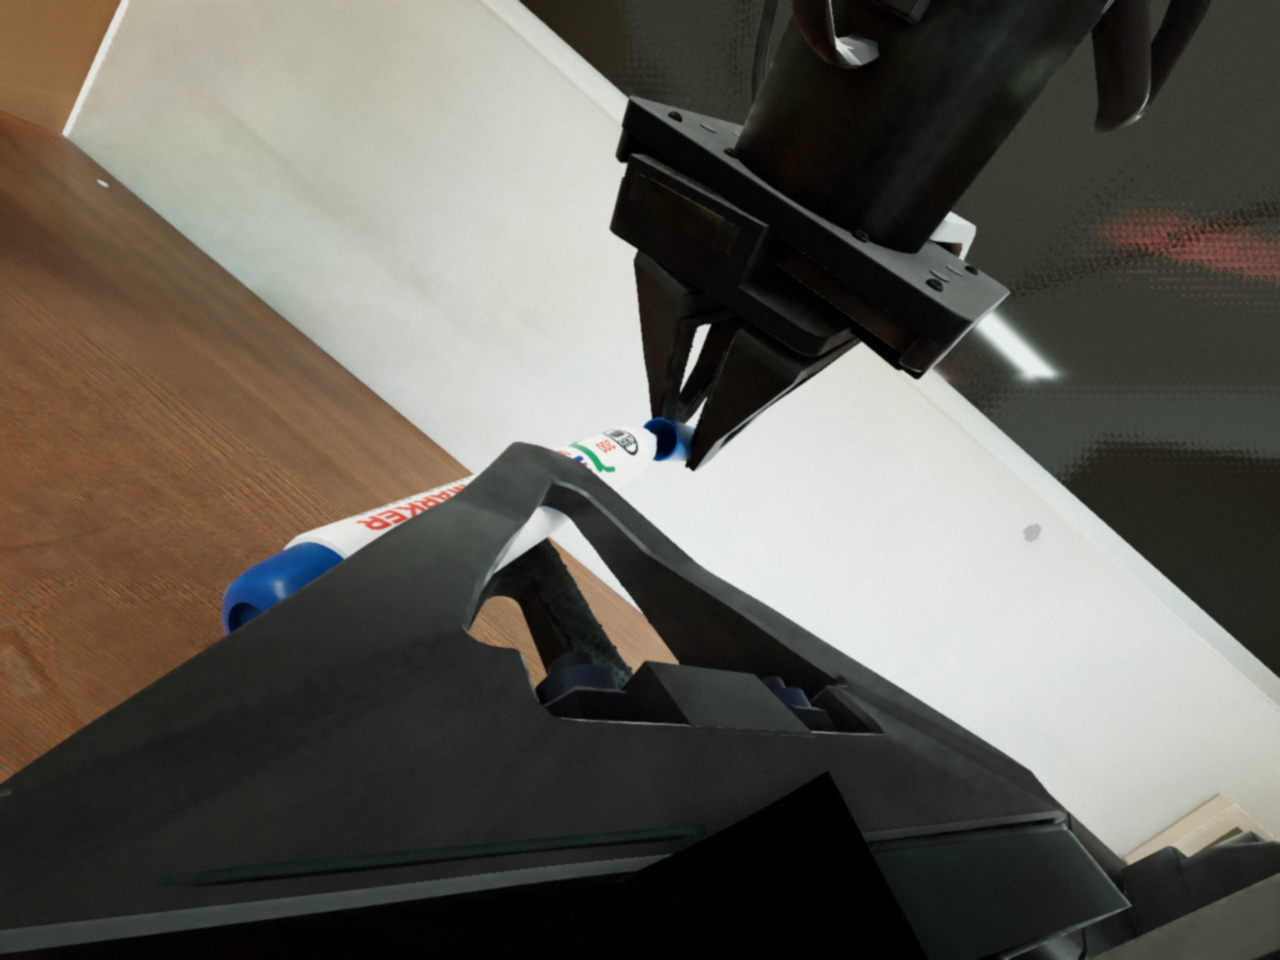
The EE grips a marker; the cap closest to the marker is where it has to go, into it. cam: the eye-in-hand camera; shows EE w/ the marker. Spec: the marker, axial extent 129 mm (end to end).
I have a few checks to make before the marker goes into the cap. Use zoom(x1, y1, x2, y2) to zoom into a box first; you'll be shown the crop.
zoom(610, 400, 710, 500)
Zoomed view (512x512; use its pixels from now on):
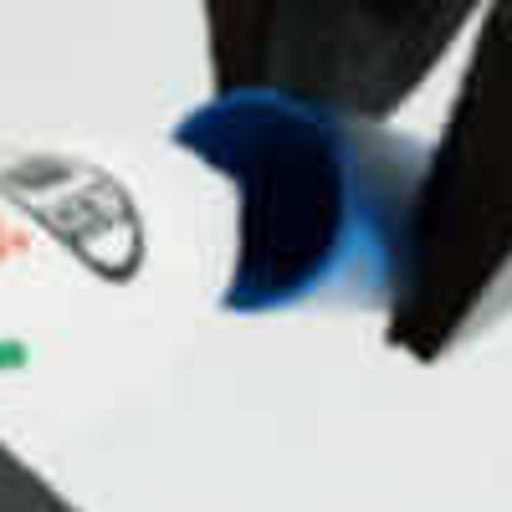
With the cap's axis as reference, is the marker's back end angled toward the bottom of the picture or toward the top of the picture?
down
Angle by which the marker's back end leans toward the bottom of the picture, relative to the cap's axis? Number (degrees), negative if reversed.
12
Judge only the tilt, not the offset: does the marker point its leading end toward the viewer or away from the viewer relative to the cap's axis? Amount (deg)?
away, 5°
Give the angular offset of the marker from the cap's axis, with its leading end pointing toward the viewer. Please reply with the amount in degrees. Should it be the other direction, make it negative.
-5
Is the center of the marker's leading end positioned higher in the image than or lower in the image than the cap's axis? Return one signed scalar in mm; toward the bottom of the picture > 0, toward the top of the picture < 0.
0
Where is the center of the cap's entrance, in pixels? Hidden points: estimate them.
x=249, y=200
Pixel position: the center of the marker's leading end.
x=226, y=193
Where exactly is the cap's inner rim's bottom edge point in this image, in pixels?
x=233, y=298
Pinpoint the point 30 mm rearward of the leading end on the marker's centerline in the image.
x=62, y=274
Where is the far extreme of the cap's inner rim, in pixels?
x=160, y=186
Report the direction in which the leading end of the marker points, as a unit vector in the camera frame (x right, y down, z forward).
[0.34, -0.23, 0.91]
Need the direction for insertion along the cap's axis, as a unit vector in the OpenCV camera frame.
[0.39, -0.02, 0.92]
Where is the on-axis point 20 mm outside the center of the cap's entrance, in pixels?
x=133, y=181
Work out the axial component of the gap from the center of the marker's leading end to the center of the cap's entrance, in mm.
3 mm
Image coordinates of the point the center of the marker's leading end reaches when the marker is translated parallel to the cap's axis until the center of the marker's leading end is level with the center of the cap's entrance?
x=241, y=195
